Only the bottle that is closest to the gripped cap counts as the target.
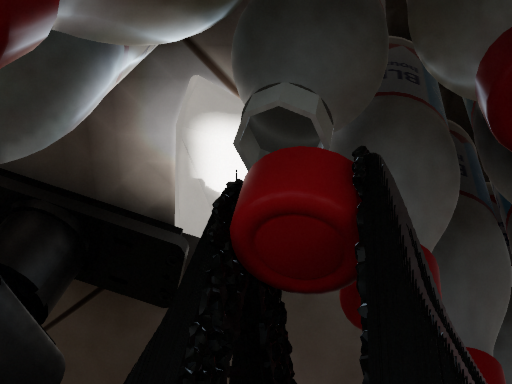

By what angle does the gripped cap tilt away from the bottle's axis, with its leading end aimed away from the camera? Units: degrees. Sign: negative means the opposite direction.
-5

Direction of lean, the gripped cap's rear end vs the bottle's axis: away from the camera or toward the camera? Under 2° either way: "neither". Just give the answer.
Away
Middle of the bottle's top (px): [280, 145]
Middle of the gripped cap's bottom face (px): [307, 202]
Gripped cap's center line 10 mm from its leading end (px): [301, 234]
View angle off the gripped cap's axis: 41°
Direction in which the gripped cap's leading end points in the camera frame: [0.20, -0.63, 0.75]
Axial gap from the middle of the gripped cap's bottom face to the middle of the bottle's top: 19.7 mm
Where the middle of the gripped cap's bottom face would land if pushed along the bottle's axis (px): [316, 156]
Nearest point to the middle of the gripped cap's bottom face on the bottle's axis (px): [266, 189]
